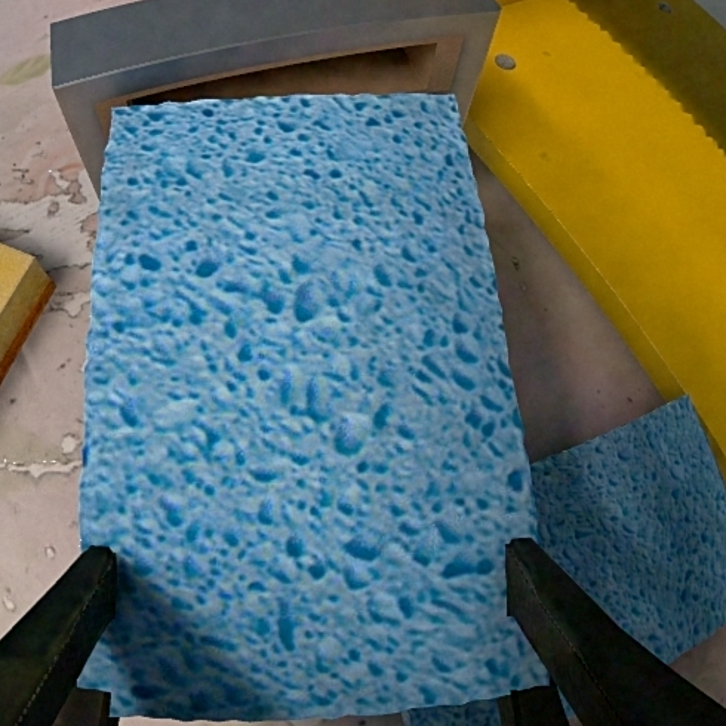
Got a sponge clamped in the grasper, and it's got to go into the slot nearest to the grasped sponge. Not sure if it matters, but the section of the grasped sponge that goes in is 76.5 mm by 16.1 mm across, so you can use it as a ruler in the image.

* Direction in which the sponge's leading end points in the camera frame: [-0.04, -0.91, 0.41]
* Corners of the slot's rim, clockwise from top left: (125, 99), (438, 42), (426, 89), (139, 146)
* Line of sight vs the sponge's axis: 49 deg
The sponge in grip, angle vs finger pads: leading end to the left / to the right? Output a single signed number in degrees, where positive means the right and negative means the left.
-3
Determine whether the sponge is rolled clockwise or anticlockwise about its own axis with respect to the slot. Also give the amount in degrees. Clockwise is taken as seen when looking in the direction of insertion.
Anticlockwise, 2 deg
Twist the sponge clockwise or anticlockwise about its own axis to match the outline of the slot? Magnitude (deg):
Clockwise, 2 deg
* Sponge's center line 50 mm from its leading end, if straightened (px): (355, 310)
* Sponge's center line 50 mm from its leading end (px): (296, 322)
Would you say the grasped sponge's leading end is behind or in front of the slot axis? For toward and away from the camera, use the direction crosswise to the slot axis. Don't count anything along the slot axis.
In front
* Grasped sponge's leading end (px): (284, 116)
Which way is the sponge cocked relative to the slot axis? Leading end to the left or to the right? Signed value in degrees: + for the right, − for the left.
13
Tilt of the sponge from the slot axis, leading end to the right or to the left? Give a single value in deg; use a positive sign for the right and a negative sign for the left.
13
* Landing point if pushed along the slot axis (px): (270, 82)
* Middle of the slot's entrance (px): (289, 89)
